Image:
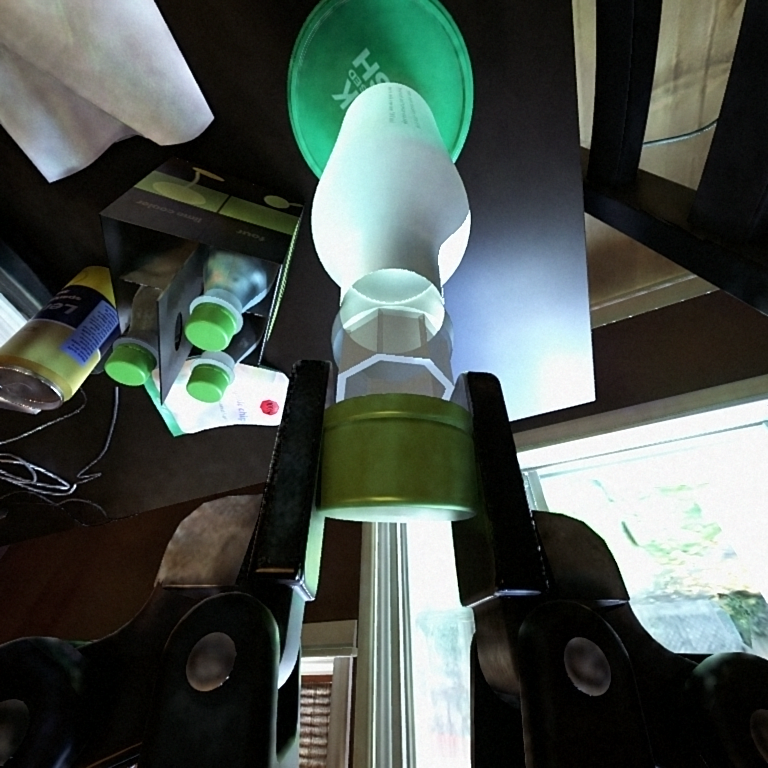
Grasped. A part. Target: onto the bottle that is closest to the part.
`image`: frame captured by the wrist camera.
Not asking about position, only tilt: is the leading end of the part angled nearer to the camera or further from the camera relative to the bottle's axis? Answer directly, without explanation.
nearer
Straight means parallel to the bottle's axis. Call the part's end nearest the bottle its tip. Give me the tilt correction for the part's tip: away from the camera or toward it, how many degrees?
Away from the camera, 16°
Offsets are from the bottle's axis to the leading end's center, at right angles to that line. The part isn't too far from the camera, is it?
Yes, it is.
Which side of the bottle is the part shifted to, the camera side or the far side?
The far side, 2.8 mm.
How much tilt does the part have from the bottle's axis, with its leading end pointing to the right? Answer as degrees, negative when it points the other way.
1
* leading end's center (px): (395, 423)
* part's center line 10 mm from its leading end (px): (395, 478)
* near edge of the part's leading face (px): (394, 392)
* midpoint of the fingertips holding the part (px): (393, 392)
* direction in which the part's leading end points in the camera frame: [0.02, -0.90, 0.43]
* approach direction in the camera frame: [0.00, -0.75, 0.66]
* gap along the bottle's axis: 3.9 mm
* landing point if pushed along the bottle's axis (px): (395, 406)
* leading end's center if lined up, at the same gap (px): (393, 413)
